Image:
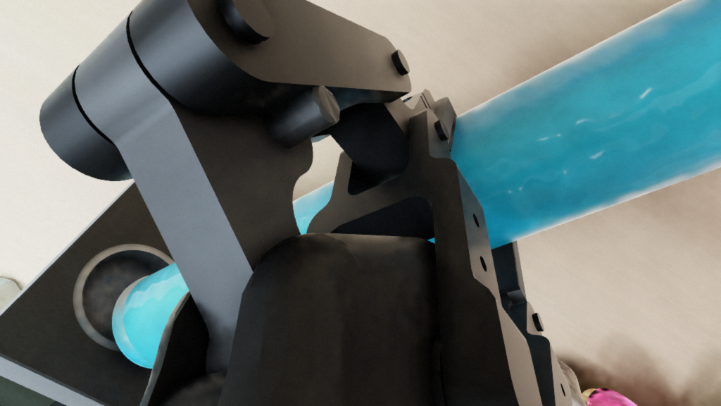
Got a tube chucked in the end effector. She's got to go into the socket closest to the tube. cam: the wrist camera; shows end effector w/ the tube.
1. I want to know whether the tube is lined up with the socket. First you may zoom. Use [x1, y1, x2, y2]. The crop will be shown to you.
[10, 186, 230, 406]
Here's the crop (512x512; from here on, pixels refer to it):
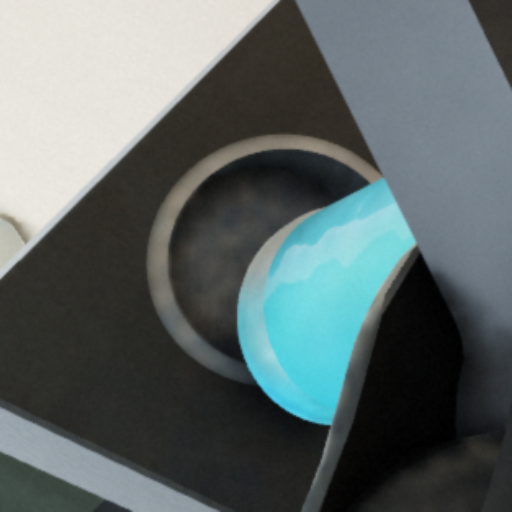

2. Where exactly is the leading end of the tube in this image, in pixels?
(342, 314)

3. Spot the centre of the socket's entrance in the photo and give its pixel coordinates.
(295, 253)

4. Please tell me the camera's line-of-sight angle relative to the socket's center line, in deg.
28

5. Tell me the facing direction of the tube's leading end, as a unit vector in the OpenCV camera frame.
[-0.83, 0.40, 0.39]

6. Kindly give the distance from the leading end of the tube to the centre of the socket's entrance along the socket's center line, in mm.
4.4

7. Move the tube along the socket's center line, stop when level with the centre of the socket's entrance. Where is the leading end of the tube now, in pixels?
(332, 319)

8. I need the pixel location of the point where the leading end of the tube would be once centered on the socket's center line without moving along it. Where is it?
(305, 248)

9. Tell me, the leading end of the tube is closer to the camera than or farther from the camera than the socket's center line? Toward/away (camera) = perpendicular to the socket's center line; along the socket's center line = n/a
Farther

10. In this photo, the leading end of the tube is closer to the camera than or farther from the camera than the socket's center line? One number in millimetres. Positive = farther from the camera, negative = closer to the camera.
1.1

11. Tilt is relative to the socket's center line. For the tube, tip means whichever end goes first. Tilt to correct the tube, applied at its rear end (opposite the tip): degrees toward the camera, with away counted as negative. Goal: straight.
7°

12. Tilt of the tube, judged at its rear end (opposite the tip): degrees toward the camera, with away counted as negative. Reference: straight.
-7°

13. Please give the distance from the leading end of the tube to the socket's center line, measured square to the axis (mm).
16.7
